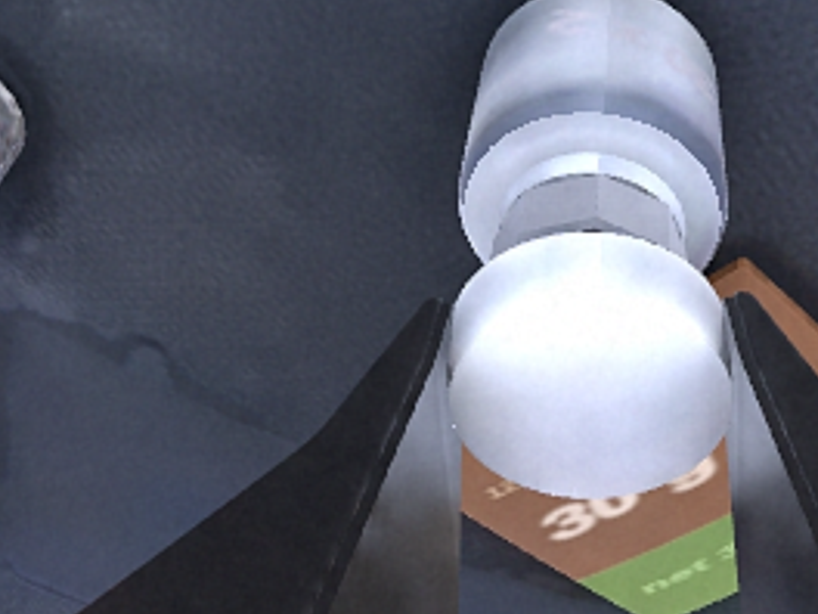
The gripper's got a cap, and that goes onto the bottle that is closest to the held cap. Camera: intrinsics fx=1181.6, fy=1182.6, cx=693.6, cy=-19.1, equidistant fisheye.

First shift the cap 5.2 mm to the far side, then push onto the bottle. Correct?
No. Swing the cap's rear end 3° left and 2° to the far side, pivoting on its leading end. Then make that move, and slide it straight on.
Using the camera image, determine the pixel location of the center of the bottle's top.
[587, 294]
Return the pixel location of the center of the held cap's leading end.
[588, 330]
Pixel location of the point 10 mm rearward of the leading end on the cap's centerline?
[590, 402]
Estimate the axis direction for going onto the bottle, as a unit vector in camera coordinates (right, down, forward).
[-0.02, -0.47, 0.88]
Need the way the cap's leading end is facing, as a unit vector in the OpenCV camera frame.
[-0.08, -0.44, 0.90]
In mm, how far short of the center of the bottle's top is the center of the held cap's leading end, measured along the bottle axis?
10.7 mm
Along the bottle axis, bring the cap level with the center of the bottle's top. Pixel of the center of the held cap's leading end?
[593, 259]
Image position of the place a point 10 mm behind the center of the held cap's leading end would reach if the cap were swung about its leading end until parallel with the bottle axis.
[583, 405]
